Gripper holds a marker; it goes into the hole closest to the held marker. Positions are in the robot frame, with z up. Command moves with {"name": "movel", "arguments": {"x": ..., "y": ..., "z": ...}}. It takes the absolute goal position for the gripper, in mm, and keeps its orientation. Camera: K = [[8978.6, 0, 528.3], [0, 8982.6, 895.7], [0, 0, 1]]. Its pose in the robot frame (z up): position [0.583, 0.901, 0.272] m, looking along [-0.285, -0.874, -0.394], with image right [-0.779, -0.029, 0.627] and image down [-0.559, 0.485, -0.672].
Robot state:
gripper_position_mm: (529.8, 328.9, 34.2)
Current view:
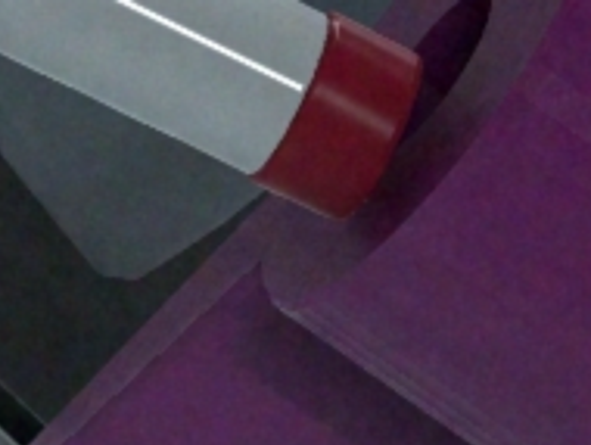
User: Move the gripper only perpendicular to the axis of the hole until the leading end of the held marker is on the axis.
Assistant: {"name": "movel", "arguments": {"x": 530.2, "y": 320.4, "z": 37.1}}
